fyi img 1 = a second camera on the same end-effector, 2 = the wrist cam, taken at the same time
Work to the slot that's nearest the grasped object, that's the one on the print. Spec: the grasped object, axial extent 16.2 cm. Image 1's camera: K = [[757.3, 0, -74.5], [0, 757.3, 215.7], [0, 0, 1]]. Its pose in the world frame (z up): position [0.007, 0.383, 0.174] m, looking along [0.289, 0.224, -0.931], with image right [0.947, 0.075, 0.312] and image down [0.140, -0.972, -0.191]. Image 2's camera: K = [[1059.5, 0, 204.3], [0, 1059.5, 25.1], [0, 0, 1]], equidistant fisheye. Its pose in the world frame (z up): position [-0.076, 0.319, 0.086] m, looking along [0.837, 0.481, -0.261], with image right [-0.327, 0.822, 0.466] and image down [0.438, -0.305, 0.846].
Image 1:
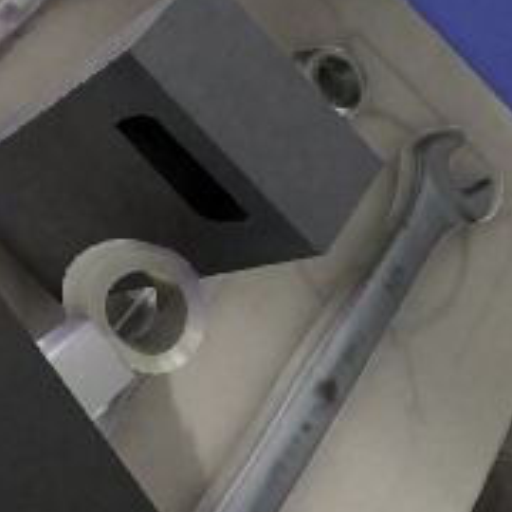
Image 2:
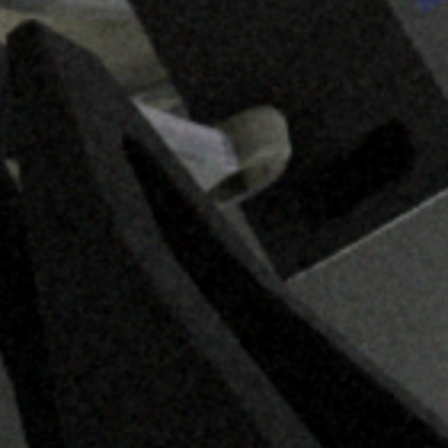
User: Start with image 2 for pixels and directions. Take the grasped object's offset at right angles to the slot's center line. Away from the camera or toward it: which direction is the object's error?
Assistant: Away from the camera.
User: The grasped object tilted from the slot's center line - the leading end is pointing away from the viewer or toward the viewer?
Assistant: away
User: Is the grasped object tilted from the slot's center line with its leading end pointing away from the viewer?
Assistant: yes
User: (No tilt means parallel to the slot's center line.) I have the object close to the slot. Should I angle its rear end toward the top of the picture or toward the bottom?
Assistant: Bottom
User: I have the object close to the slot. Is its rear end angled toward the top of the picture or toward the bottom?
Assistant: Top
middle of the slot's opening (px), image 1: (179, 170)
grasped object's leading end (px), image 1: (184, 266)
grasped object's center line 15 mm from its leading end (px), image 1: (120, 319)
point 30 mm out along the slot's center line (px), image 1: (75, 301)
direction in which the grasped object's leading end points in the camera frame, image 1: [0.79, -0.58, 0.19]
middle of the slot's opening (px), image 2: (352, 173)
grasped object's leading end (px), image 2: (250, 174)
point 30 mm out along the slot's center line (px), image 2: (288, 193)
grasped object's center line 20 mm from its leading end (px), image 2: (205, 156)
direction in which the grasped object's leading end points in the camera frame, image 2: [0.40, 0.27, 0.88]
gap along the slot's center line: 7 mm
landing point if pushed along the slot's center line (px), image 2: (265, 170)
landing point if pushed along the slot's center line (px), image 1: (203, 240)
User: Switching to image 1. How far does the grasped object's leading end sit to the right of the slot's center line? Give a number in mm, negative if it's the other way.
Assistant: 10
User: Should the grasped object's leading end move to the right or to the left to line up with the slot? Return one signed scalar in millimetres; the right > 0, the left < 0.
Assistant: -10
